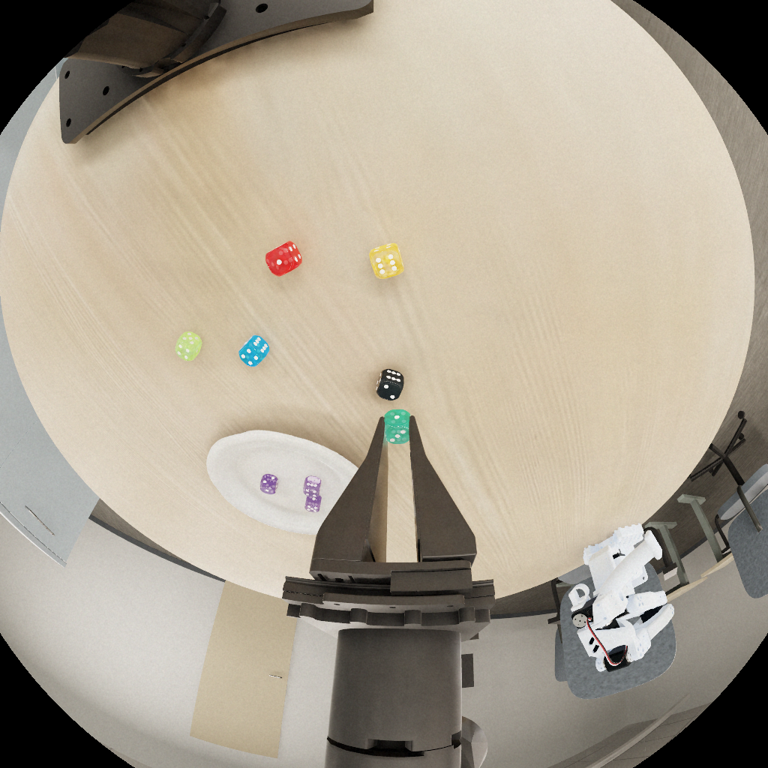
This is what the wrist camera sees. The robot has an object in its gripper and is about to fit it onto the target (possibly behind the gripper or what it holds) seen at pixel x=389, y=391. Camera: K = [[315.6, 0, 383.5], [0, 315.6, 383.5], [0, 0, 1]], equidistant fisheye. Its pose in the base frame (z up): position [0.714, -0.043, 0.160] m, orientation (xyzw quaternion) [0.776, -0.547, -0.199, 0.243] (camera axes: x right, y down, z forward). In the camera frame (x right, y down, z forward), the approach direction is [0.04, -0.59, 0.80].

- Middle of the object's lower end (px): [398, 417]
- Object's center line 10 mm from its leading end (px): [397, 430]
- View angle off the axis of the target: 38°
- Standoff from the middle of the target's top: 17 mm
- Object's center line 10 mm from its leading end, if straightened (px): [398, 430]
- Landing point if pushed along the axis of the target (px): [398, 397]
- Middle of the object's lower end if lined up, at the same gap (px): [388, 411]

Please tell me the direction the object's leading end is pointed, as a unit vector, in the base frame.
[0.02, -0.01, -1.00]

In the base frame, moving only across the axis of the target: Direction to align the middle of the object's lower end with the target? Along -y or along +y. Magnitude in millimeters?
7 mm +y

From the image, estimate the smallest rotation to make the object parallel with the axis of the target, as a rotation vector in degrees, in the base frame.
[0, 1, 0]

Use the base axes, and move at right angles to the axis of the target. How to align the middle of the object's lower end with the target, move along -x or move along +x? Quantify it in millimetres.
2 mm +x

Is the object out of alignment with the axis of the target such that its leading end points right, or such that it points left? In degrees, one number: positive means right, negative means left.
+1

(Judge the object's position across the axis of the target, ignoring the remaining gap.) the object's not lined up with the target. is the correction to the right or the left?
to the left

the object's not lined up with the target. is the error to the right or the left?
to the right

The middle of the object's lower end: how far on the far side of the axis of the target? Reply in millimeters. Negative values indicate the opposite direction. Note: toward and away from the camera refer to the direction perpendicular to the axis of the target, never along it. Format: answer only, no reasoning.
+4

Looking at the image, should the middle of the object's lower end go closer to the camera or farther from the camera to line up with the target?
Closer

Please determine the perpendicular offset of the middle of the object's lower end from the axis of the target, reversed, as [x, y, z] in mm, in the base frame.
[2.5, 6.5, 0.0]
